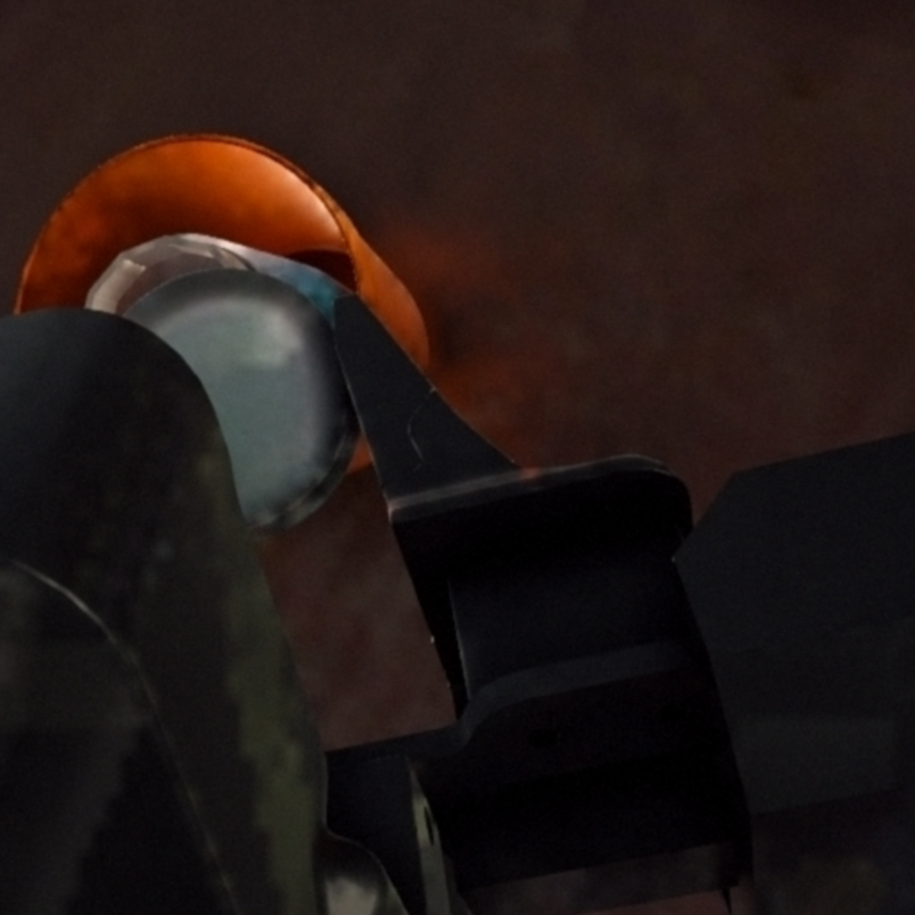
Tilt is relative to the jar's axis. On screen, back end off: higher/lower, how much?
Higher, 11°
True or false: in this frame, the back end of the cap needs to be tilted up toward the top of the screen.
False
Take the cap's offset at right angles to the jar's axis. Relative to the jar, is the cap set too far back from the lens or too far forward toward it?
Too far forward toward the lens, 22 mm.
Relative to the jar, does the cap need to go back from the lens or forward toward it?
Back from the lens, 22 mm.
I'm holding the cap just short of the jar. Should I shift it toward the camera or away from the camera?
I should shift it away from the camera.
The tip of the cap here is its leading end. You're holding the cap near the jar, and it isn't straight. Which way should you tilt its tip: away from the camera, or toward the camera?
toward
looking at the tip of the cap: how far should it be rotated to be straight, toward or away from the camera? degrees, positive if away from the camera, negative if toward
-6°
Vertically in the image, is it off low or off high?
Low
